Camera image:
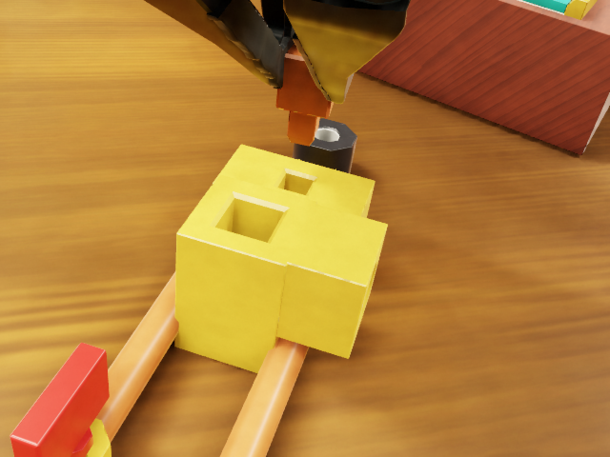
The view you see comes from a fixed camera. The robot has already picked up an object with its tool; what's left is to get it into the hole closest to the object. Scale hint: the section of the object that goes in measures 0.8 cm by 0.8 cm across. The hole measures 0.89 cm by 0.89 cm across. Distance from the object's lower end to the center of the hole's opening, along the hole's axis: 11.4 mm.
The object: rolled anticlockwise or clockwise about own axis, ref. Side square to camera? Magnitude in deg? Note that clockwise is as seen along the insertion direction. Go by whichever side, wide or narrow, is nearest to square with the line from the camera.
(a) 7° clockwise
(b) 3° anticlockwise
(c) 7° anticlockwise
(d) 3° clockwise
a

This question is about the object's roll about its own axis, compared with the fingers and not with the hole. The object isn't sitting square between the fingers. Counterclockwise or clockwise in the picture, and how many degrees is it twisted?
Counterclockwise, 7°

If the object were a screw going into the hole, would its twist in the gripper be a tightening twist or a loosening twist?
It would be a loosening twist of 7 degrees.

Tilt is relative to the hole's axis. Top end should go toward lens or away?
away

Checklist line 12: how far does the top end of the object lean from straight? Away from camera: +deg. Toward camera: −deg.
-3°

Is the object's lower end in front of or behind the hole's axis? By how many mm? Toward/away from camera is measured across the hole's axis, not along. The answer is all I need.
Behind, 5.6 mm

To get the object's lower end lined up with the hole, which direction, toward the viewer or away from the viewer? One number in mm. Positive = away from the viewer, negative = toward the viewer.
-5.6

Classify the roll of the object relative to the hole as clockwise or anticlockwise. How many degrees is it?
Anticlockwise, 5°
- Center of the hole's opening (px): [296, 181]
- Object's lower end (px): [301, 139]
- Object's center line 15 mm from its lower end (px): [307, 95]
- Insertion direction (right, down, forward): [-0.13, 0.77, 0.62]
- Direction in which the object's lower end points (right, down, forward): [-0.11, 0.74, 0.66]
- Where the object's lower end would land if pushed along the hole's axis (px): [296, 171]
